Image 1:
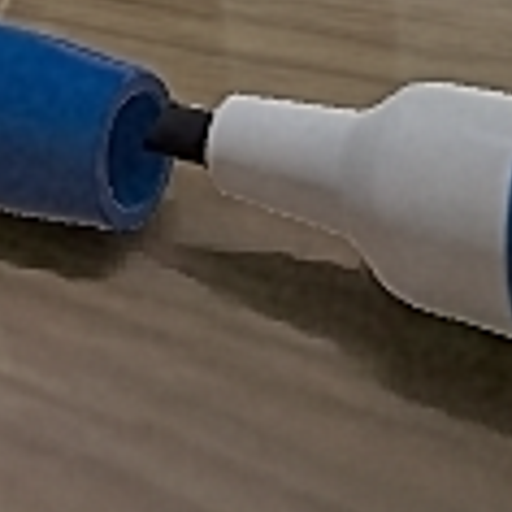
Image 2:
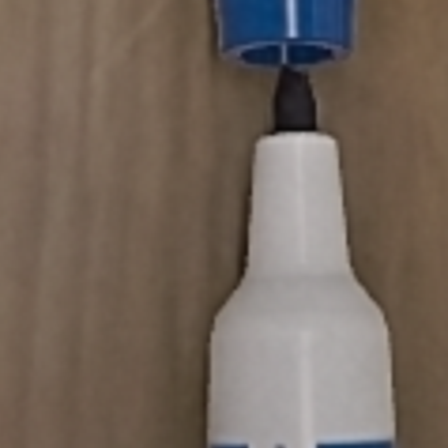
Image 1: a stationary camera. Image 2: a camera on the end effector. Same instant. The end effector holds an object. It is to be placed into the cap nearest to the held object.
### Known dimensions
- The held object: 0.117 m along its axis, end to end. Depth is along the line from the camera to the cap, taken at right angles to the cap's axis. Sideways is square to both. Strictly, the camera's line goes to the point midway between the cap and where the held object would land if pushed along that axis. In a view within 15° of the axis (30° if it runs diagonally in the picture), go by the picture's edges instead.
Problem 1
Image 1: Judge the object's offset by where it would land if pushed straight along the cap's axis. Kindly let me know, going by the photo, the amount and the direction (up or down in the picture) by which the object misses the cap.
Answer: Up, 1.7 mm
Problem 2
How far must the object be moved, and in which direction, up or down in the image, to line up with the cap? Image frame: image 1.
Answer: 1.7 mm down
